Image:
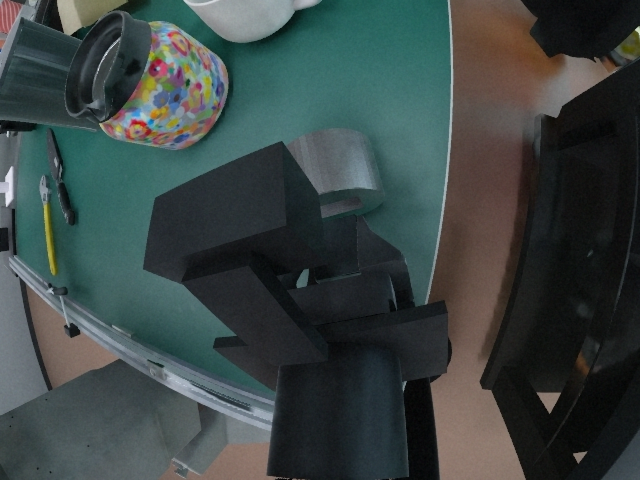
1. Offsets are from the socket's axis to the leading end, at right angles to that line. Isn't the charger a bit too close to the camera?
No
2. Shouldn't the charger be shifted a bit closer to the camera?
Yes
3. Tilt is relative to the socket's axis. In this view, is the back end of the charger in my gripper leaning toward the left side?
Yes
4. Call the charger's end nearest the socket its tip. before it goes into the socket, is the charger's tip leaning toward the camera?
no
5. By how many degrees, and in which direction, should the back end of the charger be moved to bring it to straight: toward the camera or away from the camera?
11°, away from the camera
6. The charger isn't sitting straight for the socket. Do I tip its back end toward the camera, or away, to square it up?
Away
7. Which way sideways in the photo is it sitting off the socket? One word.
left
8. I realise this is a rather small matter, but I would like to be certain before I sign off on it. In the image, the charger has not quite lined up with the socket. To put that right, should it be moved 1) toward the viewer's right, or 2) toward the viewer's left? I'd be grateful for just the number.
1
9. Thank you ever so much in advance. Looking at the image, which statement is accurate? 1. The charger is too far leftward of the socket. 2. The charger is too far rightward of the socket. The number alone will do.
1
